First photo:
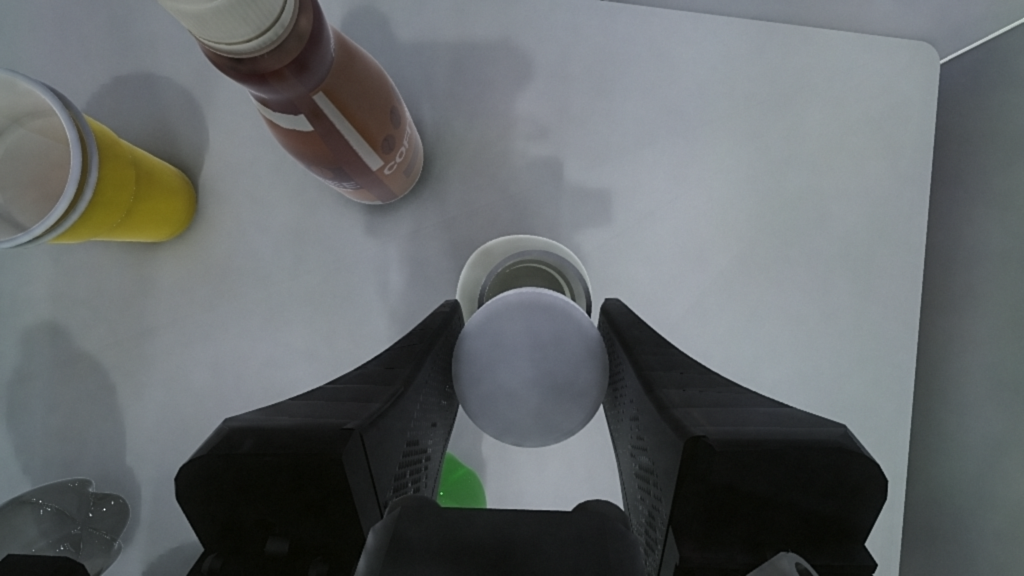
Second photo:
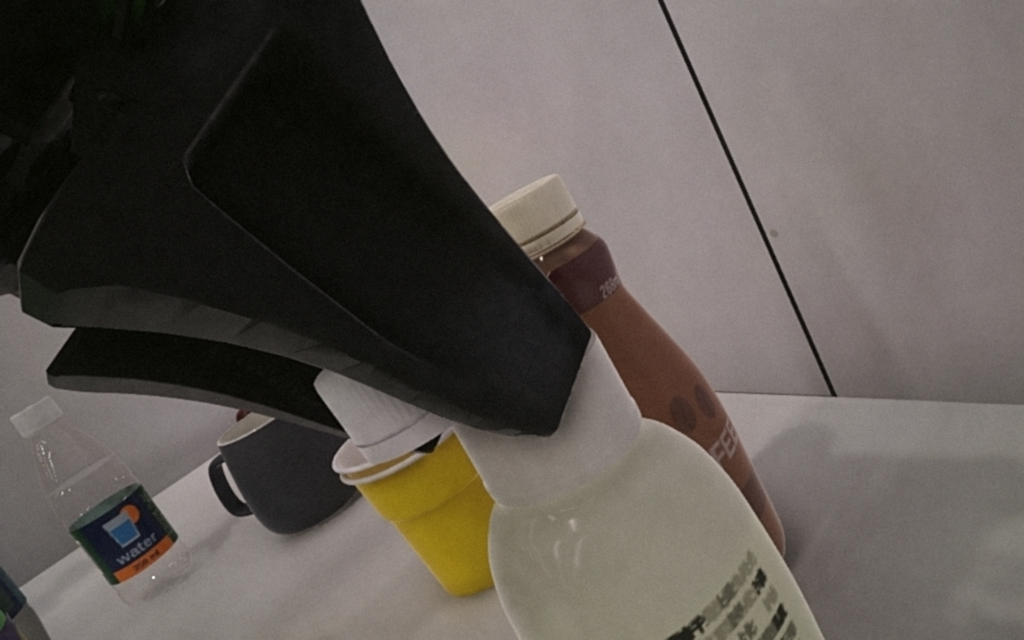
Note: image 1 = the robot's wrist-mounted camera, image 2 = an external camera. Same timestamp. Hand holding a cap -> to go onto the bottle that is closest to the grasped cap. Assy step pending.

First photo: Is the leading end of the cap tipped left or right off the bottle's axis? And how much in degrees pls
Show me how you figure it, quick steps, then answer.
Leading end at (530, 356)
10 mm back along its center line: (530, 364)
If it were straight, that would be at (534, 362)
The difference has a component of 4.3 px left
At about 3.89 px/mm, that's 4.3 / 3.89 = 1.1 mm
Its rear end leans asin(1.1 / 10) = 6° that way, so its leading end points right
Answer: right, 6°
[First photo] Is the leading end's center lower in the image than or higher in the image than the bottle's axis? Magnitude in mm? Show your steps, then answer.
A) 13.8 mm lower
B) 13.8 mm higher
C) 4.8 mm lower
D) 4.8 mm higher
Leading end at (530, 356), bottle at (535, 306)
Gap along the axis ≈ 4.1 mm
Pushed straight on, it lands at (529, 354)
Its miss has a component of 47.6 px toward the bottom of the picture
Scale that way ≈ 3.46 px/mm
Offset = 47.6 / 3.46 = 13.8 mm
Answer: A
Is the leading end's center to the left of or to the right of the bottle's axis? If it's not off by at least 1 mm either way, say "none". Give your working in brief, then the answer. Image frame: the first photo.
Leading end at (530, 356), bottle at (535, 306)
Gap along the axis ≈ 4.1 mm
Pushed straight on, it lands at (529, 354)
Its miss has a component of 5.7 px left
Scale that way ≈ 3.44 px/mm
Offset = 5.7 / 3.44 = 1.7 mm
Answer: left
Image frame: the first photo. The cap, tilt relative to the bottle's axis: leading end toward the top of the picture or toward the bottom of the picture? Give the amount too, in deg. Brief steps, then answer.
Leading end at (530, 356)
10 mm back along its center line: (530, 364)
If it were straight, that would be at (534, 362)
The difference has a component of 1.8 px toward the bottom of the picture
At about 3.91 px/mm, that's 1.8 / 3.91 = 0.5 mm
Its rear end leans asin(0.5 / 10) = 3° that way, so its leading end points toward the top of the picture
Answer: up, 3°
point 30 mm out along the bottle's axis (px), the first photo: (549, 312)
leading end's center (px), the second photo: (454, 395)
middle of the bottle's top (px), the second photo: (519, 372)
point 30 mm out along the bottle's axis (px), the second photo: (442, 237)
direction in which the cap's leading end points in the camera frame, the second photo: [0.57, 0.81, 0.16]
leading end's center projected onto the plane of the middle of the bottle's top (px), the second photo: (465, 413)
